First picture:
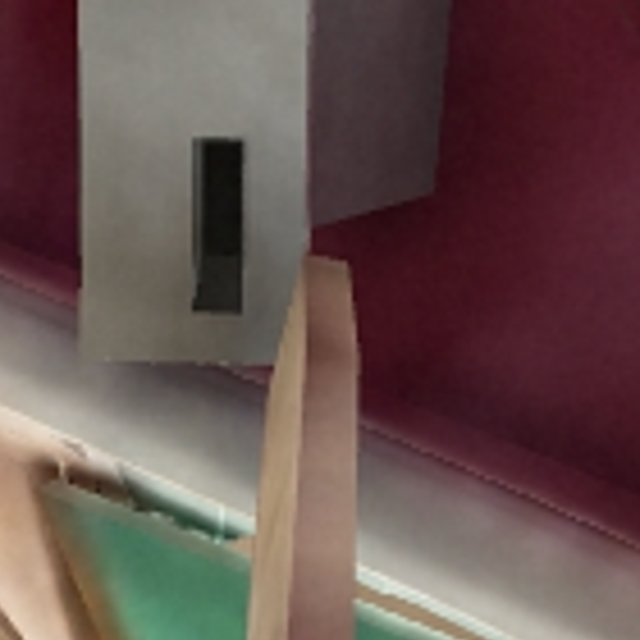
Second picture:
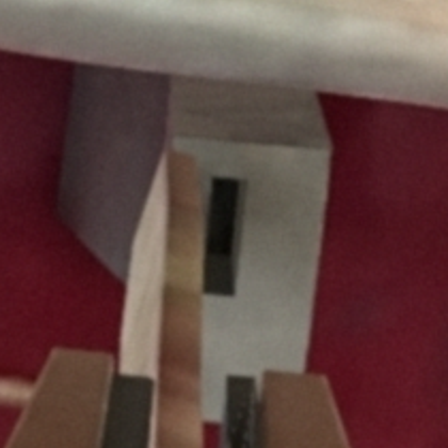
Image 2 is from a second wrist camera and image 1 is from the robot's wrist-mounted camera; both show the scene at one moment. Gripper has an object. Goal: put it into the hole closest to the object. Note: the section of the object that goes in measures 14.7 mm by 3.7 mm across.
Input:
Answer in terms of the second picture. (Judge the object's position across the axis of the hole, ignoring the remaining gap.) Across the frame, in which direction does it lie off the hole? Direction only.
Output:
left
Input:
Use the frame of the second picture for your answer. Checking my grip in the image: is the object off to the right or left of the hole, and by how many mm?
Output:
Left, 7.0 mm
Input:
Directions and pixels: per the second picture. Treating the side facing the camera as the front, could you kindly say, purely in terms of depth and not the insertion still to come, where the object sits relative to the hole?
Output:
In front of it
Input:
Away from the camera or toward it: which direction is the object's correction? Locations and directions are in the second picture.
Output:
Away from the camera.
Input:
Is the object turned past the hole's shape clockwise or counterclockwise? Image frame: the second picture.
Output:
clockwise
